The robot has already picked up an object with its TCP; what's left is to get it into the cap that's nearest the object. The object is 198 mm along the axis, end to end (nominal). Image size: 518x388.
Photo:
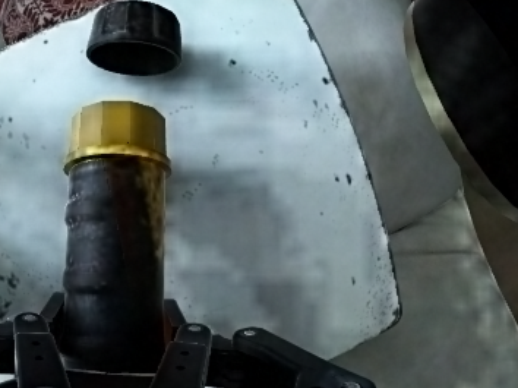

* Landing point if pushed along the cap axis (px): [125, 53]
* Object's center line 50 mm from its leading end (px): [116, 224]
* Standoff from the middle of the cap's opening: 37 mm
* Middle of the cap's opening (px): [133, 60]

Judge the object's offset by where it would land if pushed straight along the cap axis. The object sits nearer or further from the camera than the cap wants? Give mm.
Nearer, 9 mm.

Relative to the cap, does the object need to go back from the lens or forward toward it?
Back from the lens, 9 mm.

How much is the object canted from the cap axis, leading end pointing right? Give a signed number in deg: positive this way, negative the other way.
-4

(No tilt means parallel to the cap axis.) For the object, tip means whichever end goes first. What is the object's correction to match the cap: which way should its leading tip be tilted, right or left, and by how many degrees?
Right, 4 degrees
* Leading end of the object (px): [118, 123]

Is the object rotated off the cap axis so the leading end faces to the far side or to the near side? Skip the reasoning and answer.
Far side

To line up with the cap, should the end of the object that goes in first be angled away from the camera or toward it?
toward
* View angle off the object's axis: 64°
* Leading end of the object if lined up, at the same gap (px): [128, 127]
